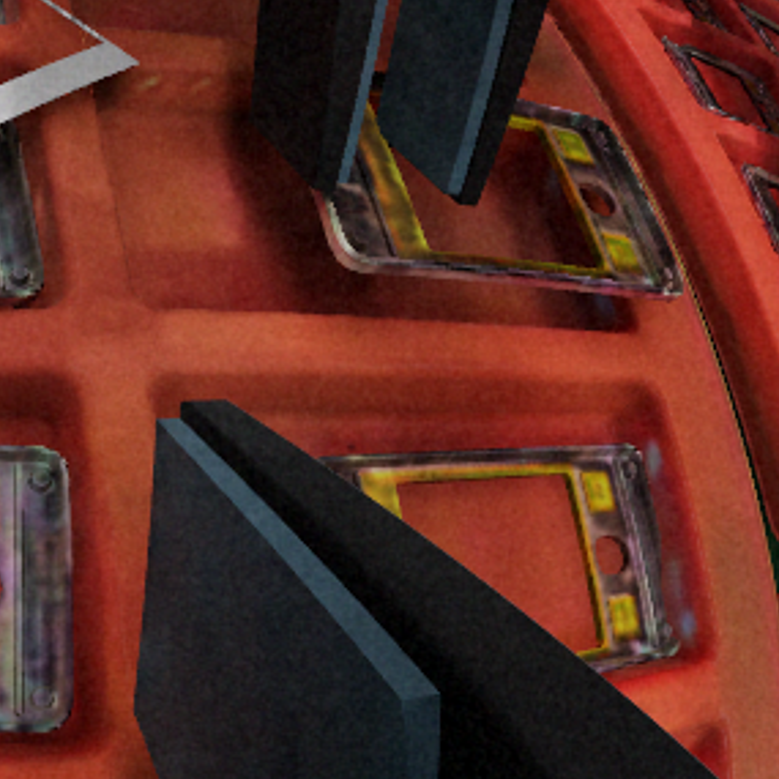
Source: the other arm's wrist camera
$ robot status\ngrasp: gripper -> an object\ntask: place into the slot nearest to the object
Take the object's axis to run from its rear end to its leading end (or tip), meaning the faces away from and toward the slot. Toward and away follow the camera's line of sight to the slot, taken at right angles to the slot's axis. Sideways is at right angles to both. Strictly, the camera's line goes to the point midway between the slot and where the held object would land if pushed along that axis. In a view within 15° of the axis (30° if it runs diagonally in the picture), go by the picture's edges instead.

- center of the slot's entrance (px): (392, 188)
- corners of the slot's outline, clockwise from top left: (86, 60), (543, 115), (639, 333), (141, 315)

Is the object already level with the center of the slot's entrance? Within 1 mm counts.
no
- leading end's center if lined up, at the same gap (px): (422, 145)
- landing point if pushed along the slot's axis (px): (462, 227)
